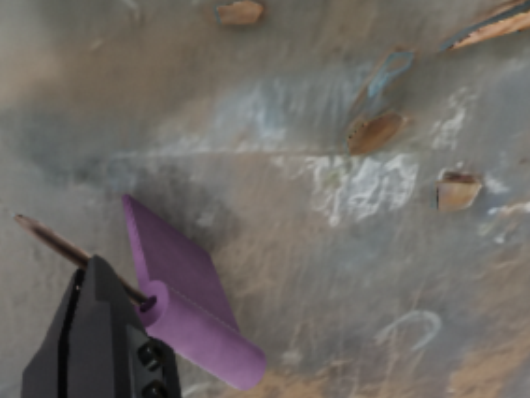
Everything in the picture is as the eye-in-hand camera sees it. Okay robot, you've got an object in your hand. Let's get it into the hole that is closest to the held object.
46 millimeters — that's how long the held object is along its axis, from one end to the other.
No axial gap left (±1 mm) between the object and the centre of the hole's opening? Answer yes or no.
Yes
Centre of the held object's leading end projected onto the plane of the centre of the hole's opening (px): (143, 301)
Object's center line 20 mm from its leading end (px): (90, 265)
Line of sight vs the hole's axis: 52°
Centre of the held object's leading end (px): (143, 301)
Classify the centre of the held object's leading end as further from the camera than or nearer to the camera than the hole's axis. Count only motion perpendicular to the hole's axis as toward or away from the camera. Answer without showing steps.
Further
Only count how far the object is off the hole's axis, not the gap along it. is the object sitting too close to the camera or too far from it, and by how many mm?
too far from the camera, 2.4 mm
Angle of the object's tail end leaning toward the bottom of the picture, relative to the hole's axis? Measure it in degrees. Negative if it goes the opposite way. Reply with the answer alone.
-1
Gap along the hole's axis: 0.2 mm
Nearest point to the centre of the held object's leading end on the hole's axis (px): (147, 303)
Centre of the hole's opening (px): (148, 304)
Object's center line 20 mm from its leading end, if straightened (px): (91, 268)
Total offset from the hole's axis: 2.4 mm
